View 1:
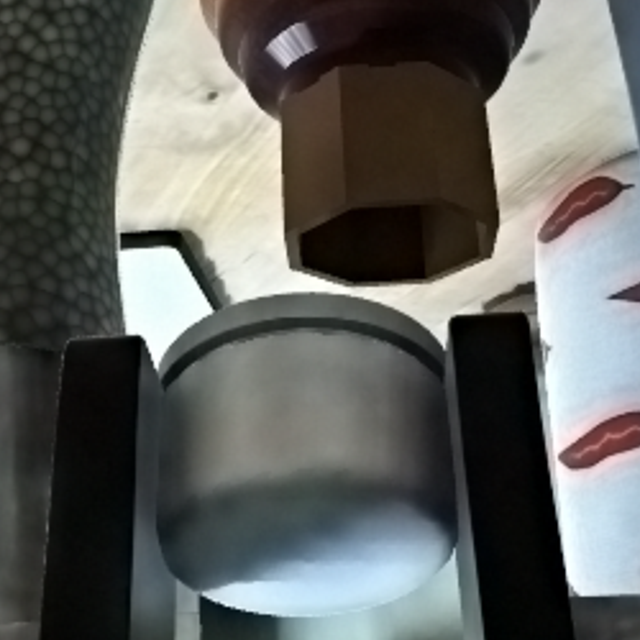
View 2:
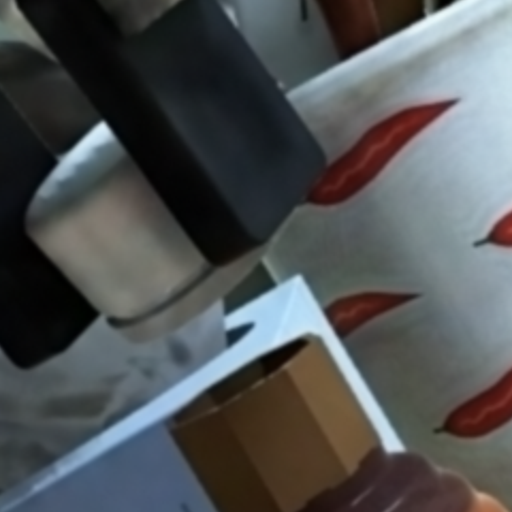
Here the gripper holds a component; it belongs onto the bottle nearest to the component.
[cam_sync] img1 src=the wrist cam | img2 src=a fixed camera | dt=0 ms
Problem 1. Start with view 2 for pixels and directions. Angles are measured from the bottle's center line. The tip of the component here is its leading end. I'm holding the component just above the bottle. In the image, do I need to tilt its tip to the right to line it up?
No
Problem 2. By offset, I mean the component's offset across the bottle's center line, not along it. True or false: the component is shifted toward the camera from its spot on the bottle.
True
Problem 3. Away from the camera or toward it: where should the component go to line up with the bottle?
Away from it
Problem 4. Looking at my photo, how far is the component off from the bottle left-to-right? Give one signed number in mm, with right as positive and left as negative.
+5.1 mm
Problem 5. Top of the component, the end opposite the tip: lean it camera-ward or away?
Away
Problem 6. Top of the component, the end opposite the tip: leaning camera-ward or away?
Camera-ward
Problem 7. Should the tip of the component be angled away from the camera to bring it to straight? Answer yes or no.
no
